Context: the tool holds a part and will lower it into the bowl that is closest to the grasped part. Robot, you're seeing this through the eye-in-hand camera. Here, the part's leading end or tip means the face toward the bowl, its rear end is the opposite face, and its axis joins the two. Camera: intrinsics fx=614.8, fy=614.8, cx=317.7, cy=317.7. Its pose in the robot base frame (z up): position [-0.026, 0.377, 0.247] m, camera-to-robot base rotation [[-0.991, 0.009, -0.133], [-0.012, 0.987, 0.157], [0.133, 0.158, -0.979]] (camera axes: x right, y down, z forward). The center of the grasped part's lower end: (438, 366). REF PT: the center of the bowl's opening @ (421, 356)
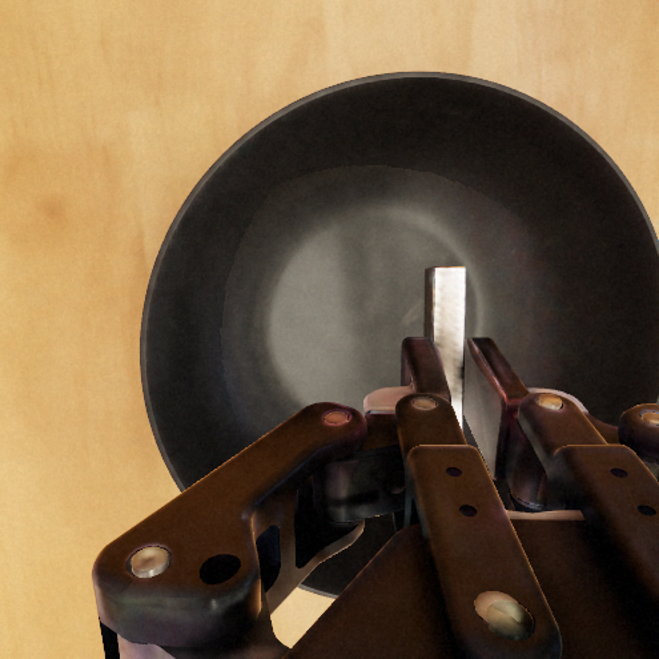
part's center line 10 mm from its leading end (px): (445, 371)
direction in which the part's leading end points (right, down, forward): [0.00, -0.05, 1.00]
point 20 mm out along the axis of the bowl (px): (442, 372)
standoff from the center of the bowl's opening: 12.9 mm
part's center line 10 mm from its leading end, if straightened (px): (450, 374)
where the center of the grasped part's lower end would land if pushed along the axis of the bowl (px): (425, 356)

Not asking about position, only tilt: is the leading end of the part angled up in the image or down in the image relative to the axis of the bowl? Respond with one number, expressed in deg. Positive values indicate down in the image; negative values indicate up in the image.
6

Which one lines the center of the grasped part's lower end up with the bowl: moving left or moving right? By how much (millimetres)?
1.3 mm left

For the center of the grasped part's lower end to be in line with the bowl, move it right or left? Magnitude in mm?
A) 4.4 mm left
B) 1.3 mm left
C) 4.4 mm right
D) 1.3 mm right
B

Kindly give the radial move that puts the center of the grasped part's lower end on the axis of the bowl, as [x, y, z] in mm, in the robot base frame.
[1.3, -0.1, 0.0]

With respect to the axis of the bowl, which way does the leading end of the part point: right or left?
right

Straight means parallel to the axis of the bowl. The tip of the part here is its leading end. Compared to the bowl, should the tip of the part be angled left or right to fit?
Left.

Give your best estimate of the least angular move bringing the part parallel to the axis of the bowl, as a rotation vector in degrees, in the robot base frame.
[-6, -8, 0]
